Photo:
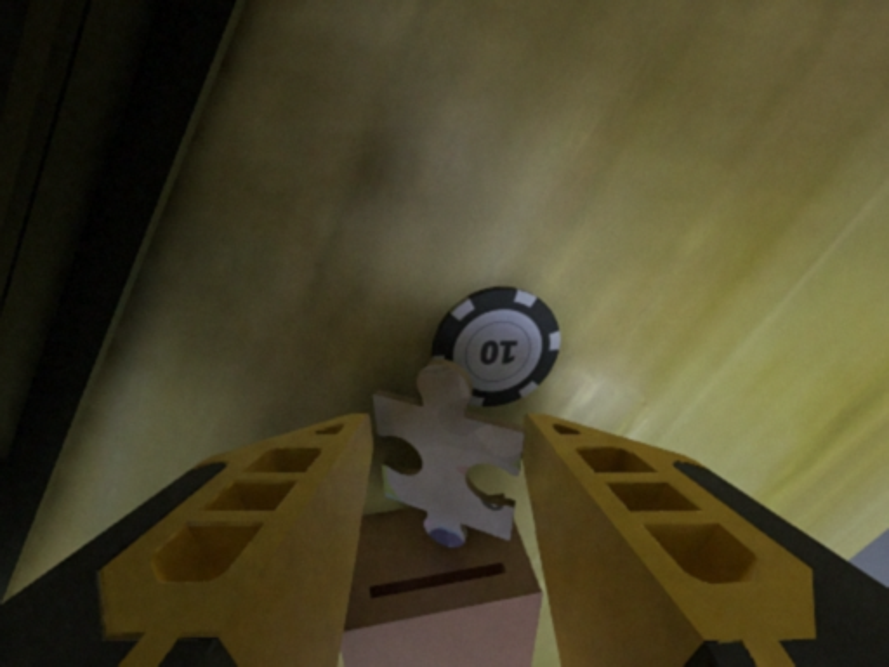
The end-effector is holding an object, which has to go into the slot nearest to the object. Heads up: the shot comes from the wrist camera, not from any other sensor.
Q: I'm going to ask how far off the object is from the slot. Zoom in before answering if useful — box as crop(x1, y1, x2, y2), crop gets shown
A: crop(210, 270, 590, 650)
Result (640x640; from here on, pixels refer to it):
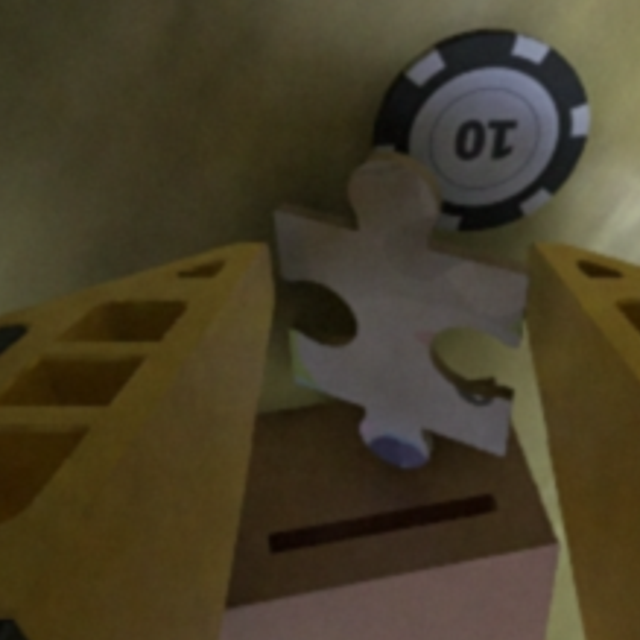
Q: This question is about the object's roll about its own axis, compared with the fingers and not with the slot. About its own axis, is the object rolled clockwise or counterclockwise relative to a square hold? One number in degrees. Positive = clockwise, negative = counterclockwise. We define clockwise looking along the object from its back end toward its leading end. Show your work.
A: Across its leading end, its midline runs from (375, 450) to (416, 466)
Square in the fingers, that would run from (374, 458) to (417, 457)
So it's rolled about 22° clockwise
Answer: 22
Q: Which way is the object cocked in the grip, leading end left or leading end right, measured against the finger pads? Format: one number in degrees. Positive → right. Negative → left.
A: 1
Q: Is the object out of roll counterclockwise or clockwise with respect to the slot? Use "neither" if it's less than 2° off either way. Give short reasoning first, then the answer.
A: Across its leading end, its midline runs from (375, 450) to (416, 466)
Matched to the slot, that would run from (374, 461) to (417, 454)
So it's rolled about 31° clockwise
Answer: clockwise
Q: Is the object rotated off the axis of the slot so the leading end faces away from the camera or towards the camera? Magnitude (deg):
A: 3° away
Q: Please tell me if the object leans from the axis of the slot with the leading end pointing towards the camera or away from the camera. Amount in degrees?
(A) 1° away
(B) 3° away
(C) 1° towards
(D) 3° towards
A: B
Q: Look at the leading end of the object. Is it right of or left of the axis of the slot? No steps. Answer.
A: right
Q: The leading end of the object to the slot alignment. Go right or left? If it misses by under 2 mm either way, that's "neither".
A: left
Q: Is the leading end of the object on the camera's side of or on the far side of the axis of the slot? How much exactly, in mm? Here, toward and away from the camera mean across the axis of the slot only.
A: 10.6 mm to the far side
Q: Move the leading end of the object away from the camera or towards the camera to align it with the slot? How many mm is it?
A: 10.6 mm towards
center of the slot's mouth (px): (384, 522)
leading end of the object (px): (396, 458)
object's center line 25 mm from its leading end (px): (395, 372)
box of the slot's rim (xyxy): [266, 492, 499, 555]
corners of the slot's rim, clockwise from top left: (267, 534), (493, 492), (499, 511), (266, 555)
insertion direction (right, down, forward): [0.02, 0.91, 0.42]
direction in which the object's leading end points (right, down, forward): [0.00, 0.88, 0.47]
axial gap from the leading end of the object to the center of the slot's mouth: 2.4 mm
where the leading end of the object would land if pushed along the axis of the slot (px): (396, 466)
